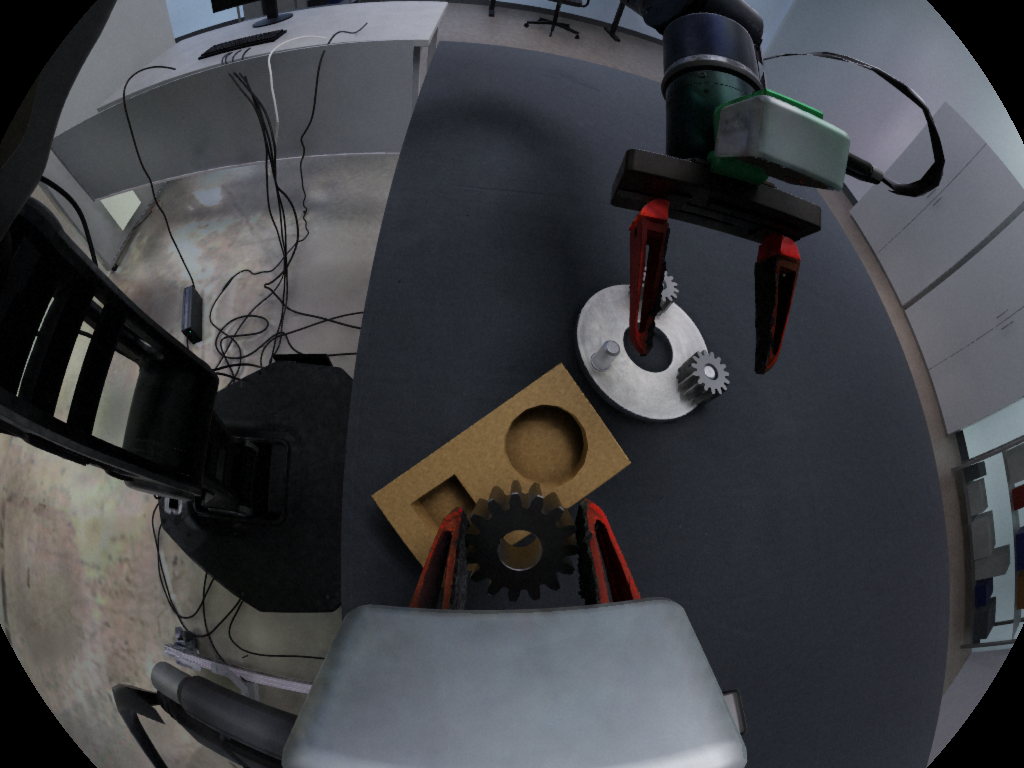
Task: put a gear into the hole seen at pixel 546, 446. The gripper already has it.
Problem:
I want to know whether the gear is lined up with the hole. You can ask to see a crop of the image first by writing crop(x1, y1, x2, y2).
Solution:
crop(400, 400, 710, 710)
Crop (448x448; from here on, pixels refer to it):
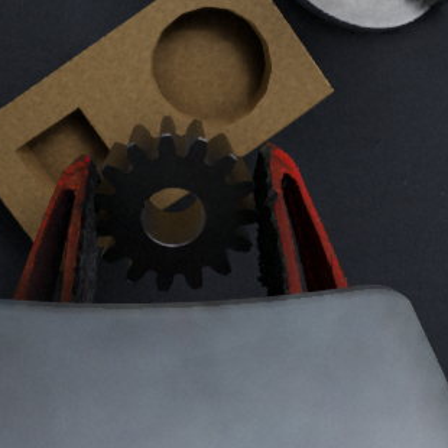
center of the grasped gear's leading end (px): (173, 187)
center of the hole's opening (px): (211, 67)
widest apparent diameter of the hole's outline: 121 px
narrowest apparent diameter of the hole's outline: 119 px
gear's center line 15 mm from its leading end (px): (173, 204)
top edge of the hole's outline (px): (211, 6)
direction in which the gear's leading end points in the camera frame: [0.02, 0.07, 1.00]
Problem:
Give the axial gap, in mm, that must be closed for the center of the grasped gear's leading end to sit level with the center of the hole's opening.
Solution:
Unclear from nearly end-on: about 32 to 54 mm. A side view would settle it.
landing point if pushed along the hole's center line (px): (174, 149)
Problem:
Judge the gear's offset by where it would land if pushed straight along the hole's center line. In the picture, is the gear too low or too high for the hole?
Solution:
It's too low in the picture.
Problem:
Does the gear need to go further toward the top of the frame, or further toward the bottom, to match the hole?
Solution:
Further toward the top
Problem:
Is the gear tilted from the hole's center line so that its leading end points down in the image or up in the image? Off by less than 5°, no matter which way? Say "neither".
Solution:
neither
